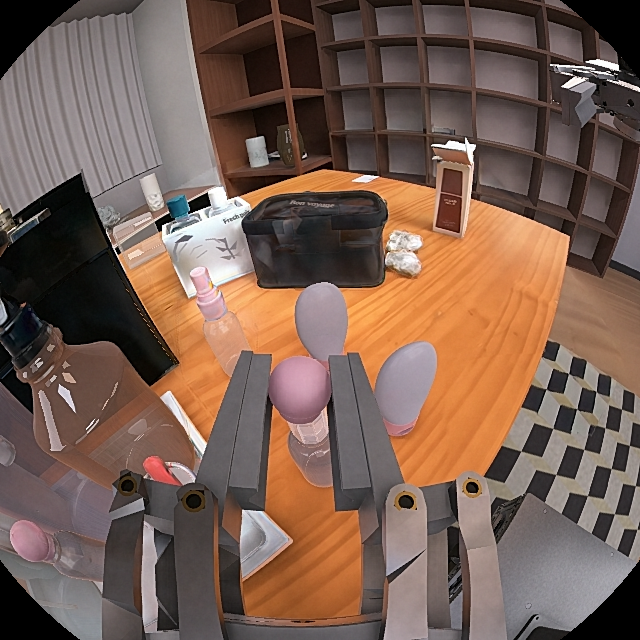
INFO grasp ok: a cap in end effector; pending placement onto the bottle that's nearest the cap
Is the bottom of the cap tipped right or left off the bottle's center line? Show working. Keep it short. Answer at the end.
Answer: Bottom at [299, 405]
20 mm back along its center line: [300, 376]
If it were straight, that would be at [290, 379]
The difference has a component of 9.7 px right
At about 2.65 px/mm, that's 9.7 / 2.65 = 3.7 mm
Its tail end leans asin(3.7 / 20) = 11° that way, so its bottom points left
So: left

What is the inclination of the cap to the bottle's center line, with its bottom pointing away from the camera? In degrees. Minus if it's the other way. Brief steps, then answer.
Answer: Bottom at [299, 405]
20 mm back along its center line: [300, 376]
If it were straight, that would be at [290, 379]
The difference has a component of 0.5 px away from the camera
At about 2.11 px/mm, that's 0.5 / 2.11 = 0.2 mm
Its tail end leans asin(0.2 / 20) = 1° that way, so its bottom points towards the camera
So: -1
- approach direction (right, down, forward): [0.11, 0.73, 0.67]
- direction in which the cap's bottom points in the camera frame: [-0.06, 0.78, 0.62]
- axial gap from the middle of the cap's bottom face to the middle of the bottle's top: 2.7 mm
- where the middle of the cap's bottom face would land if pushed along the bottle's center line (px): [300, 408]
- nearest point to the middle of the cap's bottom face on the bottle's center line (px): [303, 405]
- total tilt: 11°
